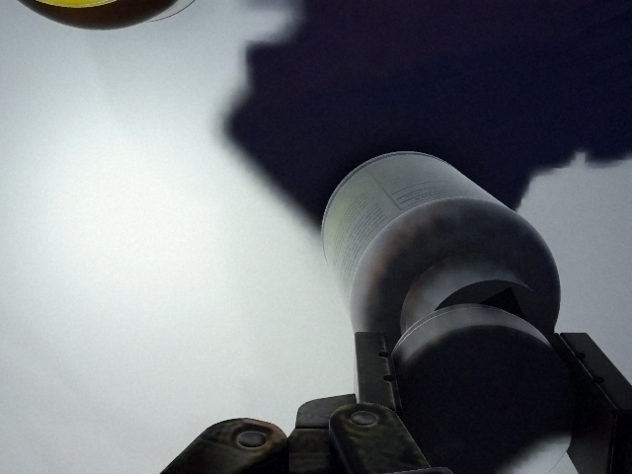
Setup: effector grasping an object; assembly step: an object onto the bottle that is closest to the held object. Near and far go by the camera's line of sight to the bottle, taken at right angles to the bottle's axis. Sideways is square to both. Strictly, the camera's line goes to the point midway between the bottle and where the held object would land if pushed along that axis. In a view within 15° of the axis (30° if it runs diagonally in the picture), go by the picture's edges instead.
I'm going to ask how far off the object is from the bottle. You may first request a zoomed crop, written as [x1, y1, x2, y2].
[300, 144, 630, 474]
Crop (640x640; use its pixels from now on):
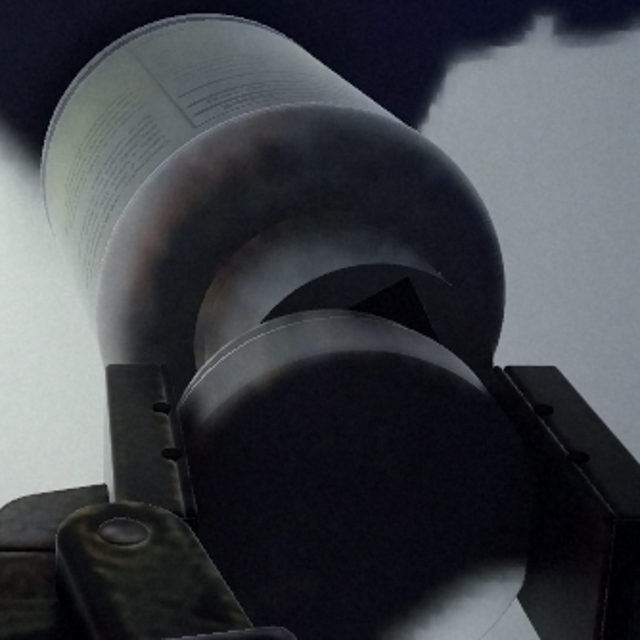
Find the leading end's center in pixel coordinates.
(323, 457)
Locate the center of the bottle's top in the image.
(363, 389)
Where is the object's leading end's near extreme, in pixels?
(239, 335)
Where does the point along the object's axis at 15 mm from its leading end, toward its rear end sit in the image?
(349, 519)
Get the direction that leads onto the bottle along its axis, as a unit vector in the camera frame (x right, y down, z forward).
[-0.11, -0.30, 0.95]
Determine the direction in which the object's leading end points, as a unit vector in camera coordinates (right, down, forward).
[0.02, -0.25, 0.97]
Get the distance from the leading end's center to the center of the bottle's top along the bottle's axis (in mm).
5.5 mm
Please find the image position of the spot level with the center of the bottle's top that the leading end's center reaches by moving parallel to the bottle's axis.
(309, 435)
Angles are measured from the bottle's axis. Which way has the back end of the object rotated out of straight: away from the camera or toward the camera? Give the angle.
Toward the camera, 7°
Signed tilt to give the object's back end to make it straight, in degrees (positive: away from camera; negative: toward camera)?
+7°
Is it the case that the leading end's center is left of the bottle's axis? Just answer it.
Yes
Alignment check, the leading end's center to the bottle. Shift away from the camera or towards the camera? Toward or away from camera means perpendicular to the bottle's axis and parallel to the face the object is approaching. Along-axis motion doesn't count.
Towards
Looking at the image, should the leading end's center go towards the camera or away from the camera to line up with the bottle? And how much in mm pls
Towards, 1.1 mm
